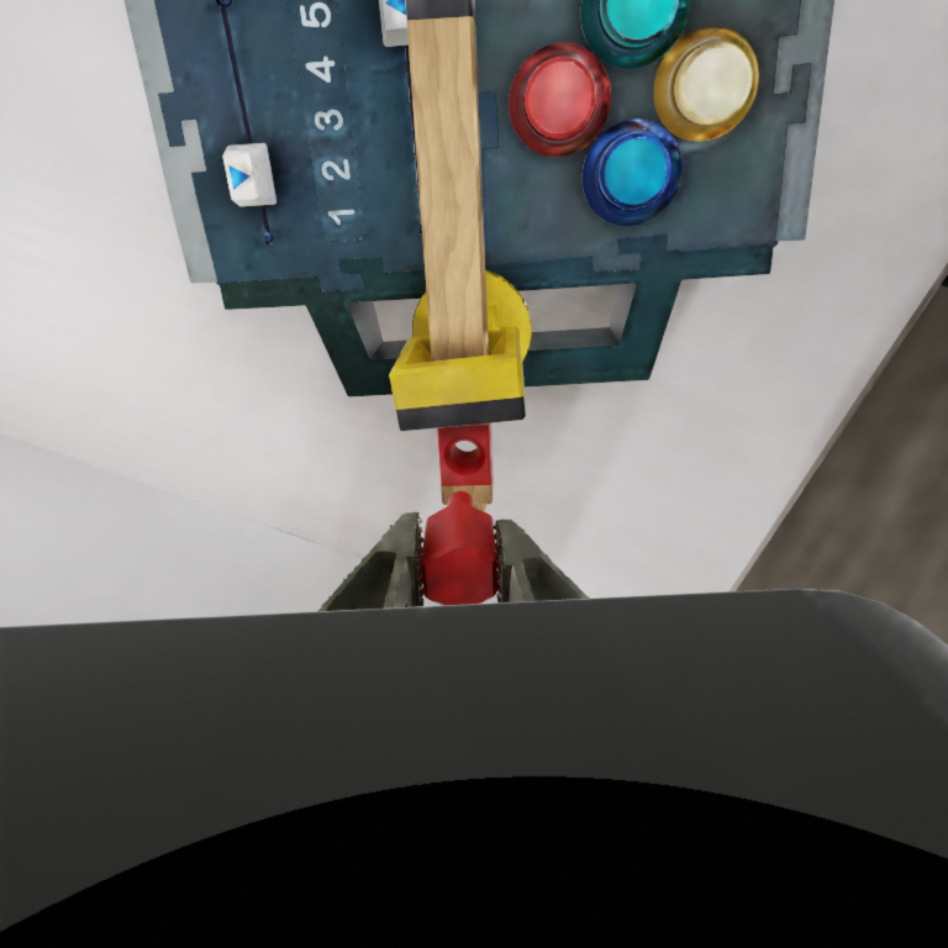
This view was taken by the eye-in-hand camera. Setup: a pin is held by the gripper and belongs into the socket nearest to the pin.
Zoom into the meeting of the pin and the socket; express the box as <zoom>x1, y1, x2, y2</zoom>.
<zoom>400, 390, 570, 560</zoom>
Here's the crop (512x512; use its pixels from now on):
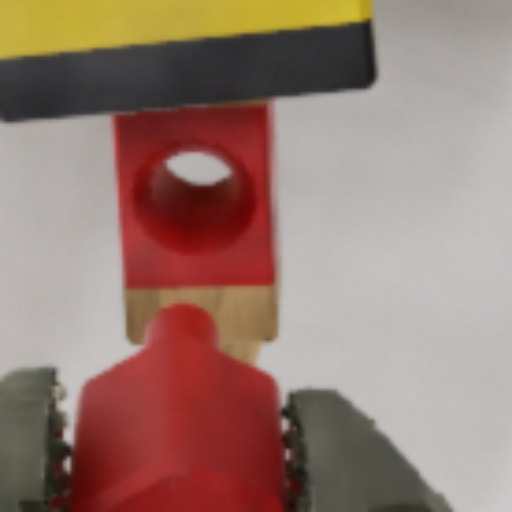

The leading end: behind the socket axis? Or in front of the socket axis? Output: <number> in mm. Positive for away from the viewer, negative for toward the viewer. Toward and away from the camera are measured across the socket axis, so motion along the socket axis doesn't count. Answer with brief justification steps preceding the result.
Leading end at (182, 314), socket at (193, 198)
Gap along the axis ≈ 19.9 mm
Pushed straight in, it lands at (195, 226)
Its miss has a component of 27.3 px away from the viewer
Scale that way ≈ 8.94 px/mm
Offset = 27.3 / 8.94 = 3.1 mm
Answer: 3.1

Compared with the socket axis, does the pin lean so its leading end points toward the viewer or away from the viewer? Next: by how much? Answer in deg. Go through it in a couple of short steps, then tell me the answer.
If it were straight, the pin would be seen about 27° from end-on
It's seen about 26° from end-on
Its rear end leans 27 - 26 = 1° toward the viewer, so its leading end points away from the viewer
Answer: away, 1 degree

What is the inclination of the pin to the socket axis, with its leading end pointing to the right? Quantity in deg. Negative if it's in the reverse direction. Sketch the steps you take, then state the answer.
Leading end at (182, 314)
30 mm back along its center line: (180, 477)
If it were straight, that would be at (158, 480)
The difference has a component of 21.8 px to the right
At about 12.31 px/mm, that's 21.8 / 12.31 = 1.8 mm
Its rear end leans asin(1.8 / 30) = 3° that way, so its leading end points to the left
Answer: -3
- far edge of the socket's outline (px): (185, 249)
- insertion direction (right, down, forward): [0.05, -0.42, 0.90]
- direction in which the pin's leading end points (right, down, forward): [-0.01, -0.41, 0.91]
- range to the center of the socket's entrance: 21.9 cm
